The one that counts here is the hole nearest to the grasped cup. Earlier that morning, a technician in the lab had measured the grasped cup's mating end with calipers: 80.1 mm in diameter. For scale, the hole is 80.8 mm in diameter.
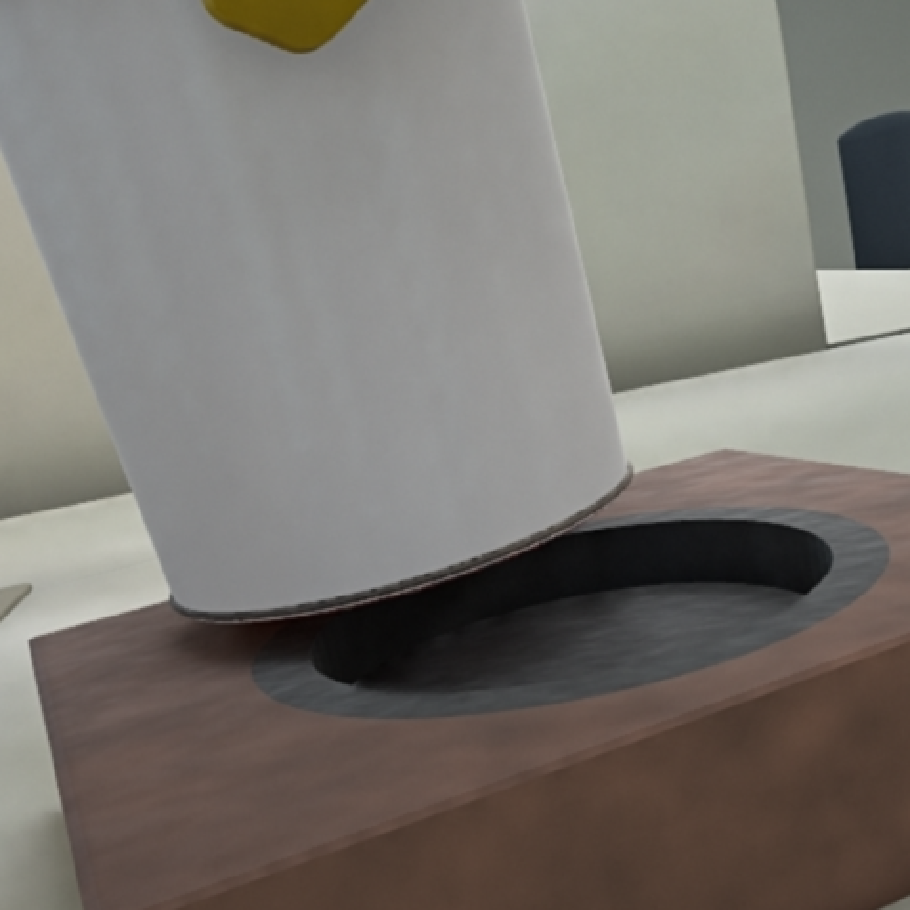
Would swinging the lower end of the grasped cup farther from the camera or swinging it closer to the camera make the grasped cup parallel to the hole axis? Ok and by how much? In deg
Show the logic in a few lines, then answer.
If it were straight, the grasped cup would be seen about 79° from end-on
It's seen about 78° from end-on
Its top leans 79 - 78 = 1° closer to the camera, so its lower end points farther from the camera
Answer: closer, 1°
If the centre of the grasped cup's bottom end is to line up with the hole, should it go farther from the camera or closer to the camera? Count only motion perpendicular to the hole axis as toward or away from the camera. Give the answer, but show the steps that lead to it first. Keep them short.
Lower end at (408, 536), hole at (570, 592)
Gap along the axis ≈ 8.4 mm
Pushed straight in, it lands at (419, 582)
Its miss has a component of 40.4 px farther from the camera
Scale that way ≈ 1.5 px/mm
Offset = 40.4 / 1.5 = 26.9 mm
Answer: closer
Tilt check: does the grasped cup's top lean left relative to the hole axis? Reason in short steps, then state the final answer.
Lower end at (408, 536)
50 mm back along its center line: (321, 246)
If it were straight, that would be at (343, 241)
The difference has a component of 22.2 px left
At about 6.24 px/mm, that's 22.2 / 6.24 = 3.6 mm
Its top leans asin(3.6 / 50) = 4° that way, so its lower end points right
Answer: yes
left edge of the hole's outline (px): (309, 647)
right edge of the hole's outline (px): (821, 538)
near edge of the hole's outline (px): (605, 671)
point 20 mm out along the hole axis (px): (546, 466)
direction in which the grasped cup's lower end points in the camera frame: [0.24, 0.94, 0.25]
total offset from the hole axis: 35.9 mm
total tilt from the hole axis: 4°
